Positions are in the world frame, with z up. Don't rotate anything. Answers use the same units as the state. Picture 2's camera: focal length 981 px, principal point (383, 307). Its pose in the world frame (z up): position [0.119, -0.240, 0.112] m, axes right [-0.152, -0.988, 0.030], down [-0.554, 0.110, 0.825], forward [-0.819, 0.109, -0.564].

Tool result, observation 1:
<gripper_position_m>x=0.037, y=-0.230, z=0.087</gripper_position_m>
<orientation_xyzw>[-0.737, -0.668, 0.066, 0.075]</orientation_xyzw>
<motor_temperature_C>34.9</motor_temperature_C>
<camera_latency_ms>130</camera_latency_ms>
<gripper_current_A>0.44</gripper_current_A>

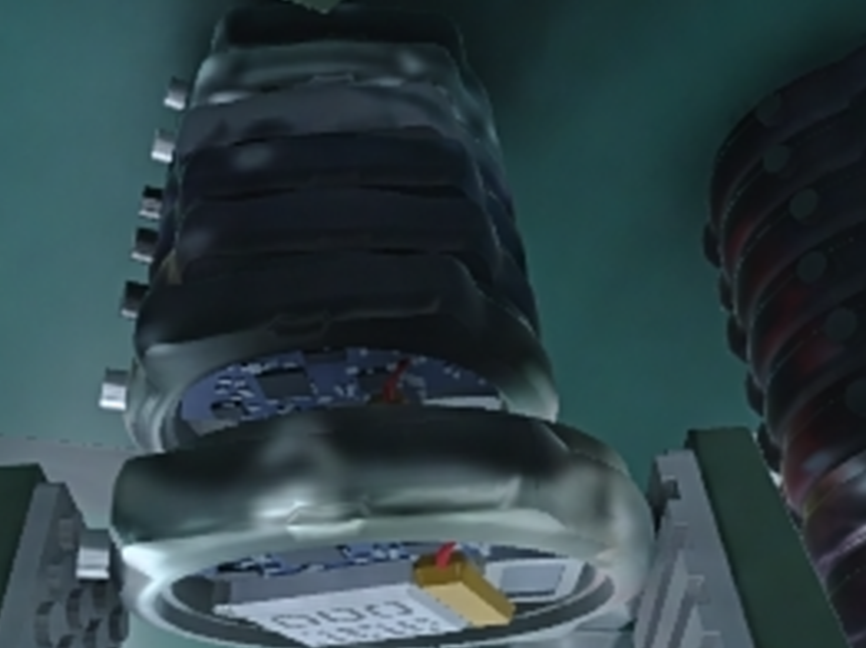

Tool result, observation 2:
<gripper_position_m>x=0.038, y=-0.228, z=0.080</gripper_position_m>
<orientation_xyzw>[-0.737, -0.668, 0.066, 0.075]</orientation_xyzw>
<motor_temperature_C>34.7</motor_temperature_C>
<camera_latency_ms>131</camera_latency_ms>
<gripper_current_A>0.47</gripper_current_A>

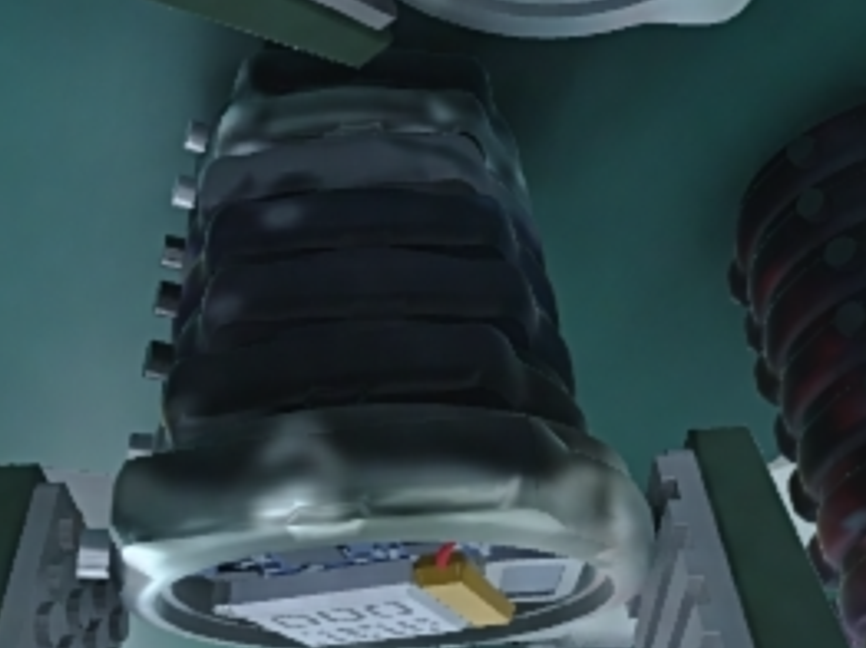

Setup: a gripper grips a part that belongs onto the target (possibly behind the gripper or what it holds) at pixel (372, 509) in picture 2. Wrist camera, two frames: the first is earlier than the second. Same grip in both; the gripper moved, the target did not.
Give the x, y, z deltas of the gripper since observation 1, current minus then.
x=0.001, y=0.002, z=-0.007
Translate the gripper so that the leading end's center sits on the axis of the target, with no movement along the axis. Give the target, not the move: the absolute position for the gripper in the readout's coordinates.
x=0.025, y=-0.225, z=0.080
